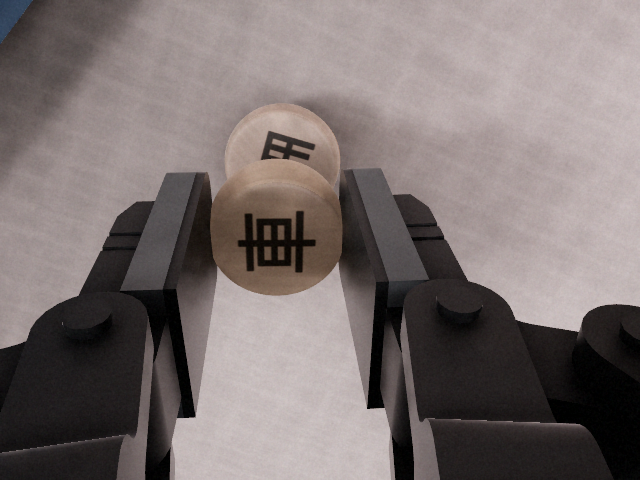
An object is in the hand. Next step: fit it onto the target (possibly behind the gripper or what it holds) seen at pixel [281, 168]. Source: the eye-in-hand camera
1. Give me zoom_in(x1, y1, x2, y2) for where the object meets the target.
zoom_in(160, 50, 410, 300)
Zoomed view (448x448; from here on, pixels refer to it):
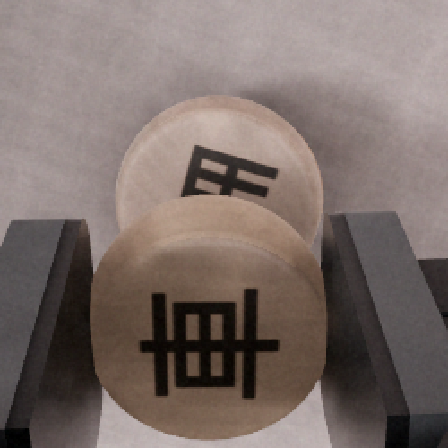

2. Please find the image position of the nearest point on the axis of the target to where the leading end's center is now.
(209, 246)

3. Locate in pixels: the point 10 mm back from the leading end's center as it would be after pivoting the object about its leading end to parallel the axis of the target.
(203, 329)

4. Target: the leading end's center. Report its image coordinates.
(209, 296)

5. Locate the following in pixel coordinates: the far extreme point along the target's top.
(198, 306)

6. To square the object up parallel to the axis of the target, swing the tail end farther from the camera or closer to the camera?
Closer

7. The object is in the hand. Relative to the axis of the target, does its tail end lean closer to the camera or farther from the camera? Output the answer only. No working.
Farther

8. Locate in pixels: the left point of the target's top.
(115, 189)

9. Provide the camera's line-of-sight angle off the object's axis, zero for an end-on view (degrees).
28

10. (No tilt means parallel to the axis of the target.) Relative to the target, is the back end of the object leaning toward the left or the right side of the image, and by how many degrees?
Toward the right side, 5 degrees

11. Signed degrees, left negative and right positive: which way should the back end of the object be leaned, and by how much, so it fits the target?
-5°

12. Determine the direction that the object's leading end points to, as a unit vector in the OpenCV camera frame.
[-0.07, -0.51, 0.86]

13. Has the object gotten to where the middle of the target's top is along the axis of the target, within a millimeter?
No

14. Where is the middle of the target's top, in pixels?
(217, 211)

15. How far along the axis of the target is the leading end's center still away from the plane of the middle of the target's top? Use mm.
14.3 mm

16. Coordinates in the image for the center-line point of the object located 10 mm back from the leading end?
(210, 343)

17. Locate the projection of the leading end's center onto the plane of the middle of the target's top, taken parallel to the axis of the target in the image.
(217, 256)

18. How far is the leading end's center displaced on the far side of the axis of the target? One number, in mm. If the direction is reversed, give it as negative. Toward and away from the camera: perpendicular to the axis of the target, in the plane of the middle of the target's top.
+5.5

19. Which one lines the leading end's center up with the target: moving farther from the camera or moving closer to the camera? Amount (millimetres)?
5.5 mm closer

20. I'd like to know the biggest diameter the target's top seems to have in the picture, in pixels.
206

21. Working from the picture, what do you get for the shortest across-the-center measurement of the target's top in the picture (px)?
196

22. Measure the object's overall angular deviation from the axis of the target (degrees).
9
